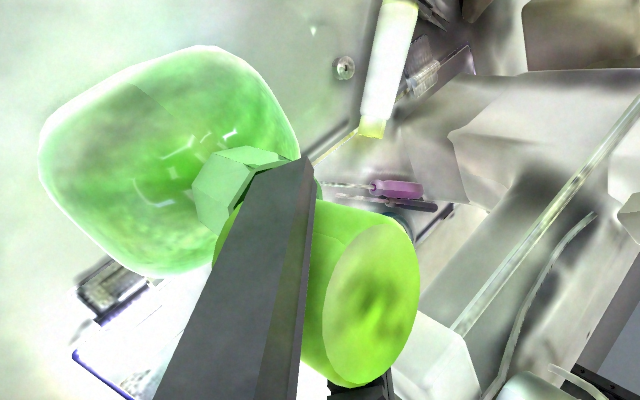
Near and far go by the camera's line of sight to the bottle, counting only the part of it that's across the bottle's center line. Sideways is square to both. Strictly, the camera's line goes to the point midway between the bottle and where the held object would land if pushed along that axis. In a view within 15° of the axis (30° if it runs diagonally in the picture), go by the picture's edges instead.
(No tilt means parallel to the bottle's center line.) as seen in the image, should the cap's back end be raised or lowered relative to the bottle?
it should be lowered.
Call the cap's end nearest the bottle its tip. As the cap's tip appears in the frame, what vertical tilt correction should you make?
Tip tilted up
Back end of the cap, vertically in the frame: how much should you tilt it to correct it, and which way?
12°, down
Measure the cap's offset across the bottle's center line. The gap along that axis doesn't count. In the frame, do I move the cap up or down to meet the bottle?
up
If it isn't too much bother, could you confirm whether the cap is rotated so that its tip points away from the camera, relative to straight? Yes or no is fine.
No
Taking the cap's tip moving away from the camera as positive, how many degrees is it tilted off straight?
-2°
